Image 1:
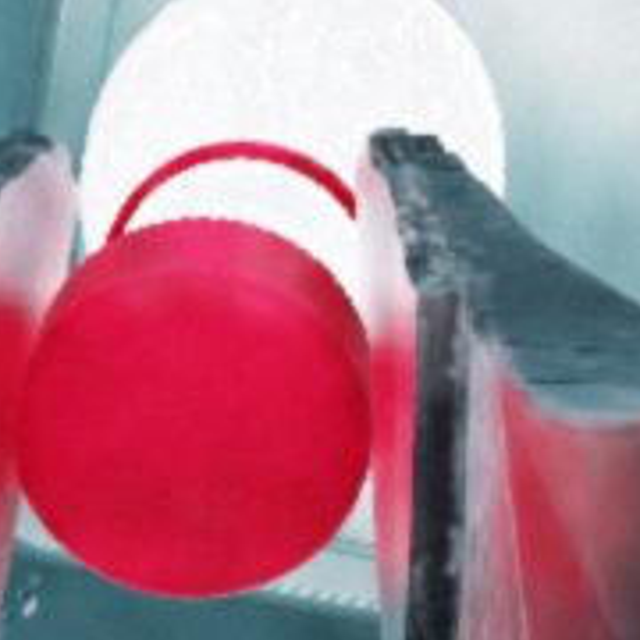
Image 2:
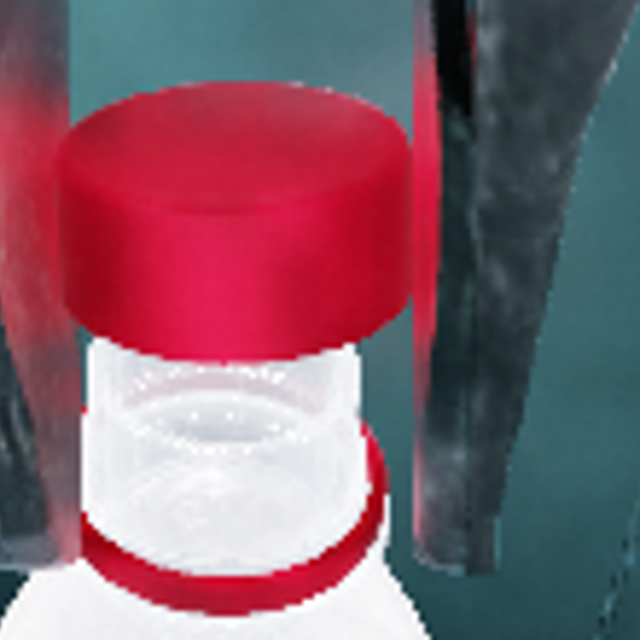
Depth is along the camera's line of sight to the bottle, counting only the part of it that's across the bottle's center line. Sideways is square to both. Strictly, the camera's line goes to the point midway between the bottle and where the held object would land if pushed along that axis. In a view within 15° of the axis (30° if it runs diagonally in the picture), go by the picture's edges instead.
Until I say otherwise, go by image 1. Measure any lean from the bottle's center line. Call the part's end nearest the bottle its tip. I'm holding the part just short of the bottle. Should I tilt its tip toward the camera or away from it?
Away from the camera.
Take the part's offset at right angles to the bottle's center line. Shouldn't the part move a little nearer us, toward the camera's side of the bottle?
Yes
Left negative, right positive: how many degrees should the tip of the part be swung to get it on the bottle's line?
6.7°
